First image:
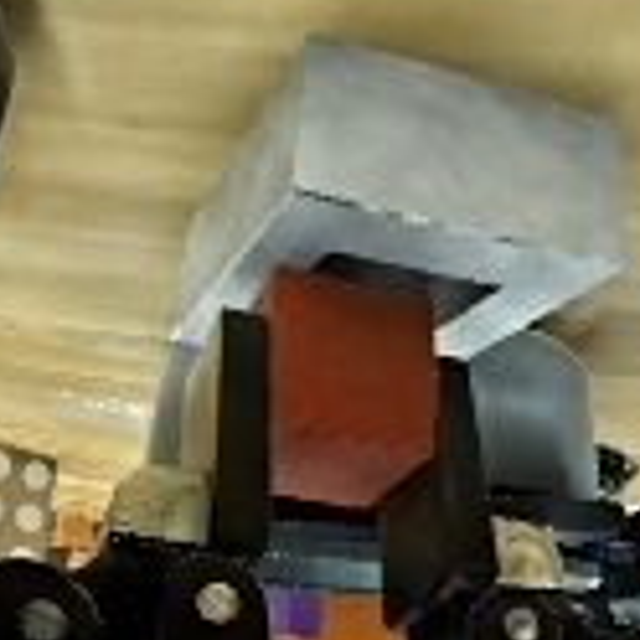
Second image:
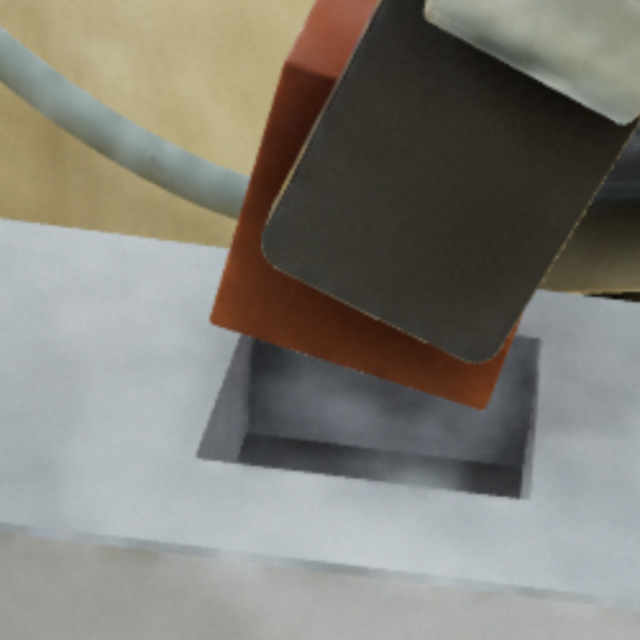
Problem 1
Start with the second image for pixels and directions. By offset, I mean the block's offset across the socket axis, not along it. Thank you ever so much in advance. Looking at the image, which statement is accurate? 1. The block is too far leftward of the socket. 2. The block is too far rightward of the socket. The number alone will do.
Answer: 1
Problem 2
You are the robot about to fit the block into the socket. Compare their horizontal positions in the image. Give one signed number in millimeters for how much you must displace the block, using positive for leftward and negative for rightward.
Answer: -2.3 mm
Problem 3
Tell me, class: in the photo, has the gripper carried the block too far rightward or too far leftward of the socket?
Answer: It has carried it too far leftward.
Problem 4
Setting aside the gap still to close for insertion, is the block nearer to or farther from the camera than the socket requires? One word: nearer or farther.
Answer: farther
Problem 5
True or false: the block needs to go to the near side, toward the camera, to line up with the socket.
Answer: True
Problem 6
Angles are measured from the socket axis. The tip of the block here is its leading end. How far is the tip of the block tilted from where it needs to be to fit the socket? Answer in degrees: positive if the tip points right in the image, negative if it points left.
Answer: -11.8°
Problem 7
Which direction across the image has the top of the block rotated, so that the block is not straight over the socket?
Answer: Right
